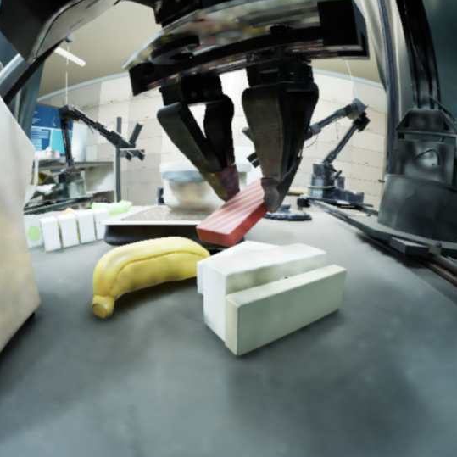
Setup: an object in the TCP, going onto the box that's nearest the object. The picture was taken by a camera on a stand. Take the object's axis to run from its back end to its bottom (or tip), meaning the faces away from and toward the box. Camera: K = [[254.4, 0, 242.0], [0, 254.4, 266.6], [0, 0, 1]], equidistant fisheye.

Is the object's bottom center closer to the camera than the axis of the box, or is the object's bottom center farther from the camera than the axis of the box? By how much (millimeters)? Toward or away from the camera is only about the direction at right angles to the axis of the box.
Can't tell exactly from this view: probably between 9.0 mm closer and 2.0 mm farther. A closer look or another angle would help.
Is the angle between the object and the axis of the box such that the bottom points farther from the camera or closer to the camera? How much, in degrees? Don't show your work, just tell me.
21° farther
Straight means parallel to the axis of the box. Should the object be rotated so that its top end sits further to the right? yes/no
yes
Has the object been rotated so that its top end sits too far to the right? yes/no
no
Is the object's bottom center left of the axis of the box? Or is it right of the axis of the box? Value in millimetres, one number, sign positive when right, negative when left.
0.5
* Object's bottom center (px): (249, 211)
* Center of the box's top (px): (246, 252)
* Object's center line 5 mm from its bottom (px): (248, 205)
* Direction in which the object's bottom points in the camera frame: [0.18, 0.75, 0.64]
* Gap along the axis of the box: 28.9 mm
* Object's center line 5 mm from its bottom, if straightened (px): (249, 204)
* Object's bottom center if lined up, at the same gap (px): (248, 211)
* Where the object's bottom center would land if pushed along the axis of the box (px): (247, 253)
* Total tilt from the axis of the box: 24°
